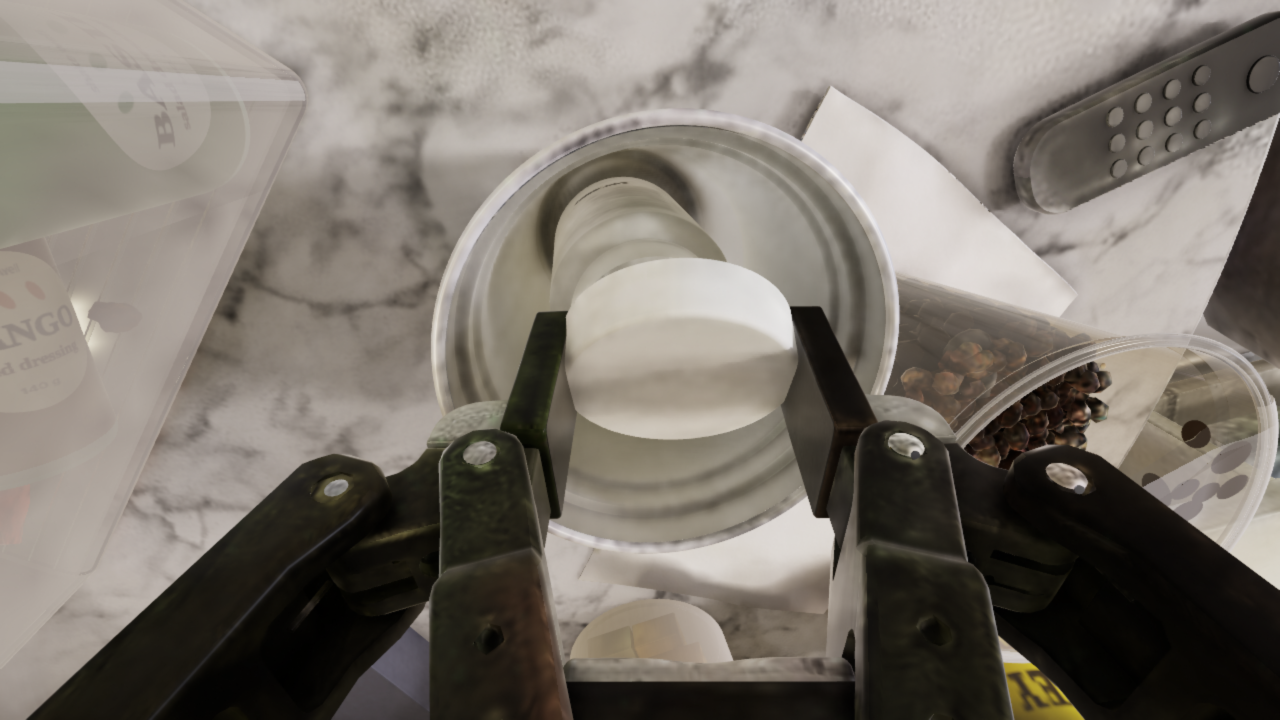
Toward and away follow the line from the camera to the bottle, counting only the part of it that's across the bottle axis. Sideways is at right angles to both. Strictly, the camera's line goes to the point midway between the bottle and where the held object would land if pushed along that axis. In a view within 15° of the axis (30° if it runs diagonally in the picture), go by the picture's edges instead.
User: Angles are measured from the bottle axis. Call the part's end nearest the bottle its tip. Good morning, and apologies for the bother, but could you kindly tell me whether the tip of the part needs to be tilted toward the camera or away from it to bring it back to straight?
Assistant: Away
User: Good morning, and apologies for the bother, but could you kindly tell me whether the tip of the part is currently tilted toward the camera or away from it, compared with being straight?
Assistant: Toward
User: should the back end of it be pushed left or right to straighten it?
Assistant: right
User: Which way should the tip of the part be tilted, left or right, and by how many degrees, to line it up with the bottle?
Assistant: Left, 15 degrees
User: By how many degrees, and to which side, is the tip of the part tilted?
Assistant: 15° to the right
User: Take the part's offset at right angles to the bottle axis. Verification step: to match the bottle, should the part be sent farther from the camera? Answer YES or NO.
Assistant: YES
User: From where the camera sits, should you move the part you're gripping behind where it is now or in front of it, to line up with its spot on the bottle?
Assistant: Behind
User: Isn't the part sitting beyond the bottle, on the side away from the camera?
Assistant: No
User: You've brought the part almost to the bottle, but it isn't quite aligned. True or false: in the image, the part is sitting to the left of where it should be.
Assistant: False
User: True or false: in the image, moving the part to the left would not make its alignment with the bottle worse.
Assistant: True
